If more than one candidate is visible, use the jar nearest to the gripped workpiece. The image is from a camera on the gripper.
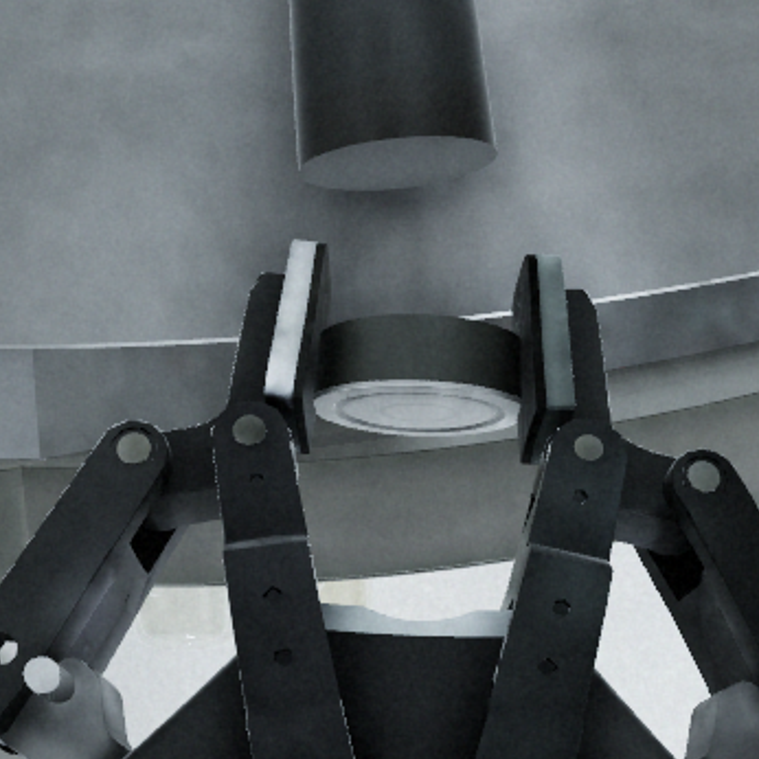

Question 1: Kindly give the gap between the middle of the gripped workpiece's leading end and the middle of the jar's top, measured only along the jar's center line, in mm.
37 mm
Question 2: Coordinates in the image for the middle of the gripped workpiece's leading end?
x=421, y=350
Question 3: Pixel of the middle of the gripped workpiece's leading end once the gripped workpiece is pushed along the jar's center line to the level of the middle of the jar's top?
x=400, y=166
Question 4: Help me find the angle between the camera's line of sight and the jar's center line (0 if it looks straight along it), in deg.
76°
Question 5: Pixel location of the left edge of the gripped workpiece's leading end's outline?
x=316, y=346
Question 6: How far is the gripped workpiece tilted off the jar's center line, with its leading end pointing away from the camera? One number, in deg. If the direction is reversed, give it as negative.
16
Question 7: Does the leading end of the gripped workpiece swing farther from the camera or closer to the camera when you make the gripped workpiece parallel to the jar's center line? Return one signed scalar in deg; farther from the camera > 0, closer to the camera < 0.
-16
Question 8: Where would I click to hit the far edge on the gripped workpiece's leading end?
x=420, y=378
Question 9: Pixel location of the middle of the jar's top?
x=398, y=166
